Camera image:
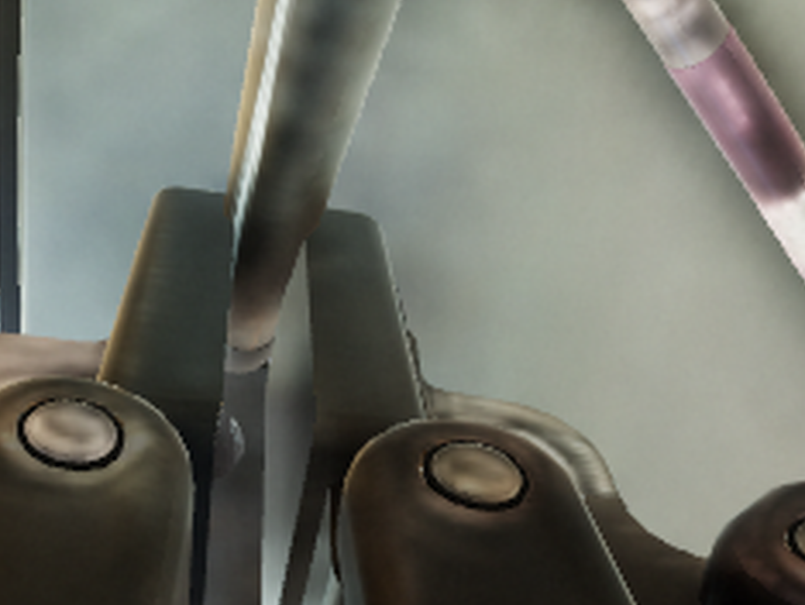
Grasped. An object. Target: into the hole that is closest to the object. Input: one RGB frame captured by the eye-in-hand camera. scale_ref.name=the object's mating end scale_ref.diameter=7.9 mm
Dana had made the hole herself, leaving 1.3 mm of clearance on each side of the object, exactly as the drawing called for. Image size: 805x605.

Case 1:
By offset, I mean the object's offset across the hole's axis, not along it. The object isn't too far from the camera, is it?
Yes, it is.
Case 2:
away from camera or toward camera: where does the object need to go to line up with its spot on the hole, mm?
toward camera, 2.6 mm
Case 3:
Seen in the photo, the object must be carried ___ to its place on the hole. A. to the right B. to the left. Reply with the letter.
B
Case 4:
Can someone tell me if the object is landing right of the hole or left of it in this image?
It's landing right of it.
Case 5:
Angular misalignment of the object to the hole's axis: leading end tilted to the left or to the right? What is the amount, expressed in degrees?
4.3° left
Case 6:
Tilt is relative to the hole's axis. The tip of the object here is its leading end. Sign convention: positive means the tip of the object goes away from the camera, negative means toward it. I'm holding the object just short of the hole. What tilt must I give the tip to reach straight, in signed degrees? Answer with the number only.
-17.8
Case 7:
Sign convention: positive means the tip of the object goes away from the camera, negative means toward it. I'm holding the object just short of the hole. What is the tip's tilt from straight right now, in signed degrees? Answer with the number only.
17.8
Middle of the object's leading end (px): (237,341)
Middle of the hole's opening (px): (200,443)
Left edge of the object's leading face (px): (201,343)
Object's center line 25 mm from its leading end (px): (257,266)
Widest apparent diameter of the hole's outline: 88 px
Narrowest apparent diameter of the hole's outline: 75 px
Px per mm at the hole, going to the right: 8.2
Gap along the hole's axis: 18.7 mm
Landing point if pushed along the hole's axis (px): (243,422)
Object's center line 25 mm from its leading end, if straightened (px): (229,195)
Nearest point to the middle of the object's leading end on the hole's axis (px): (189,364)
